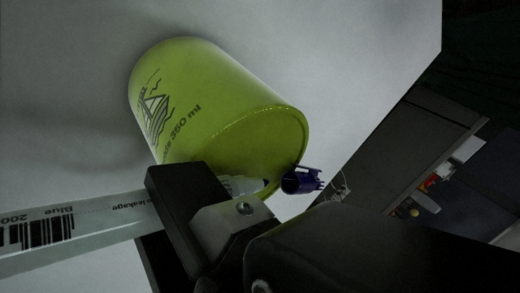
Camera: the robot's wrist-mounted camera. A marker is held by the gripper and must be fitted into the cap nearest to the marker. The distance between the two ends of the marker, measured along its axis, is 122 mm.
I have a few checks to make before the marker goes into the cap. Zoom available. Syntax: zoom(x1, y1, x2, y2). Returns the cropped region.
zoom(230, 110, 330, 210)
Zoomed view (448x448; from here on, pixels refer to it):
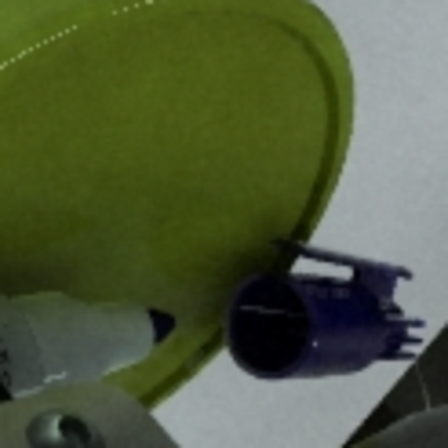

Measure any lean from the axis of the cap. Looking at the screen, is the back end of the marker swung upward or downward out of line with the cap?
downward

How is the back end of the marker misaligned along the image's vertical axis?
Tilted down

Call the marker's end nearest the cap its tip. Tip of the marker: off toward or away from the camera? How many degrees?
Toward, 3°

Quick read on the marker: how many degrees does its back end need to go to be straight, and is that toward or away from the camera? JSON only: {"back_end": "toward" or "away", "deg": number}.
{"back_end": "toward", "deg": 3}

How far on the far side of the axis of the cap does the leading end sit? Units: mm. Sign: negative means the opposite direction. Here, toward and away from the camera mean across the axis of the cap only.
-0.3
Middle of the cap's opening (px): (267, 324)
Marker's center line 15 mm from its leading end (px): (86, 342)
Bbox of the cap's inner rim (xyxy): [228, 277, 308, 371]
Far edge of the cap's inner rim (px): (228, 323)
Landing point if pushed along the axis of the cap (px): (269, 324)
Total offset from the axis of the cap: 0.3 mm
